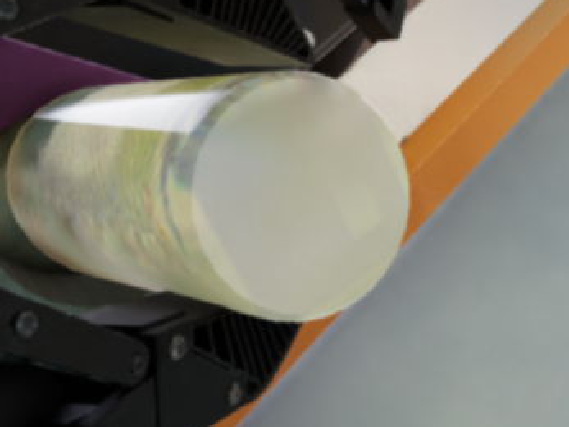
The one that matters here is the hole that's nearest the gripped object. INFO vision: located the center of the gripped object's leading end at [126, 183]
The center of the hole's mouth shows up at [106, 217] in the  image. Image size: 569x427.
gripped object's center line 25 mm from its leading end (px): [151, 185]
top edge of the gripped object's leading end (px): [96, 86]
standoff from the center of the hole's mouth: 6.9 mm
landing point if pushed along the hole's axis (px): [120, 179]
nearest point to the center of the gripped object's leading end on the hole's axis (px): [112, 221]
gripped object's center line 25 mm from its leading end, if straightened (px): [151, 200]

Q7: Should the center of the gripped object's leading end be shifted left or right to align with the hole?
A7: left

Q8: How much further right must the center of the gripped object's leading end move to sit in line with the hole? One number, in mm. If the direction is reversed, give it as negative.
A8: -7.4

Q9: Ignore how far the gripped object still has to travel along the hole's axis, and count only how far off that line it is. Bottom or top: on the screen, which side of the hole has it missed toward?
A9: top

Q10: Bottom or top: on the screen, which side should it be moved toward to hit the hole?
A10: bottom

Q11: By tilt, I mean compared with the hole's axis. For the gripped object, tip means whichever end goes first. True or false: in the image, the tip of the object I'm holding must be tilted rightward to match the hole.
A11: True

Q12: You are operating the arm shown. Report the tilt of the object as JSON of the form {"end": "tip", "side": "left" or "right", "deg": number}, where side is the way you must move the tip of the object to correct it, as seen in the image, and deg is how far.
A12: {"end": "tip", "side": "right", "deg": 2.8}

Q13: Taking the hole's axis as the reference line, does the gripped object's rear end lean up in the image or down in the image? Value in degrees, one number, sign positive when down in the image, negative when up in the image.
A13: -10.9

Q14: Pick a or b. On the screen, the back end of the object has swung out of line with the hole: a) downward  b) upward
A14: b

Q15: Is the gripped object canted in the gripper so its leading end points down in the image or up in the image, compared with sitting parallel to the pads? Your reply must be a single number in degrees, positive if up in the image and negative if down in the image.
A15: +0.4
